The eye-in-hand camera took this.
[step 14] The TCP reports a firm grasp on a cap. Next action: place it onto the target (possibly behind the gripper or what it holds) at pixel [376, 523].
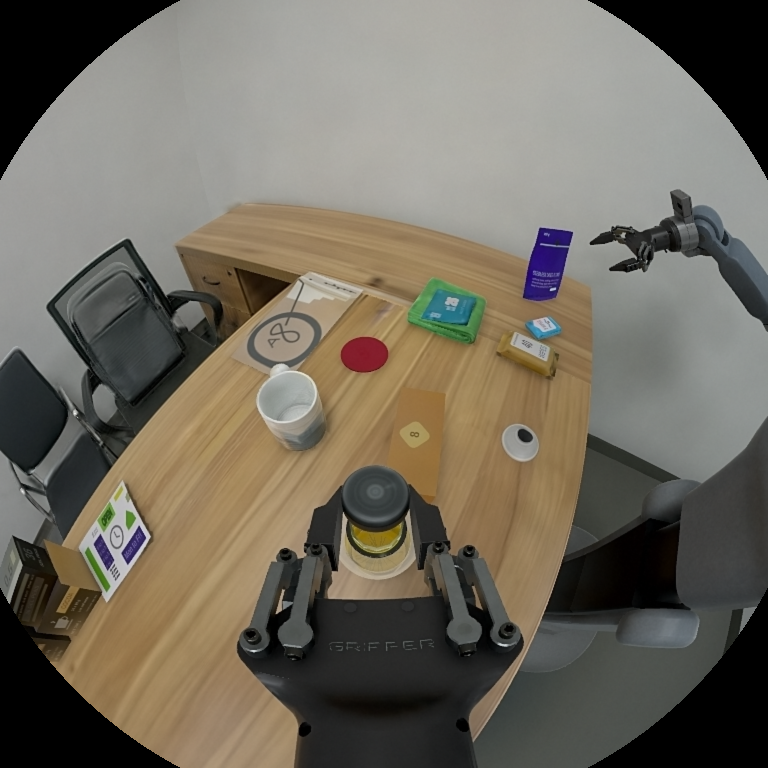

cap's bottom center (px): [375, 501]
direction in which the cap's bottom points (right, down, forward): [-0.01, 0.75, 0.66]
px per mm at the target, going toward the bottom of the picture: 1.5
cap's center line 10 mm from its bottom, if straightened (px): [375, 497]
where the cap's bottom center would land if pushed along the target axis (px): [376, 508]

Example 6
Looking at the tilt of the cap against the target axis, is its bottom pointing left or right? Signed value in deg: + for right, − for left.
0

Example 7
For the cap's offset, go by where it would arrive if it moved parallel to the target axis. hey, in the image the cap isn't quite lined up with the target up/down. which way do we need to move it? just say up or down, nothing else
down

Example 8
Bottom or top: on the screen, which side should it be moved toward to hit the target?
bottom

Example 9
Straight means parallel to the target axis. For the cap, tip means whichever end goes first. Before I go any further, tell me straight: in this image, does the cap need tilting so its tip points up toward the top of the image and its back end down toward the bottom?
Yes

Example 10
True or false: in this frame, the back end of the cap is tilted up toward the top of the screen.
True
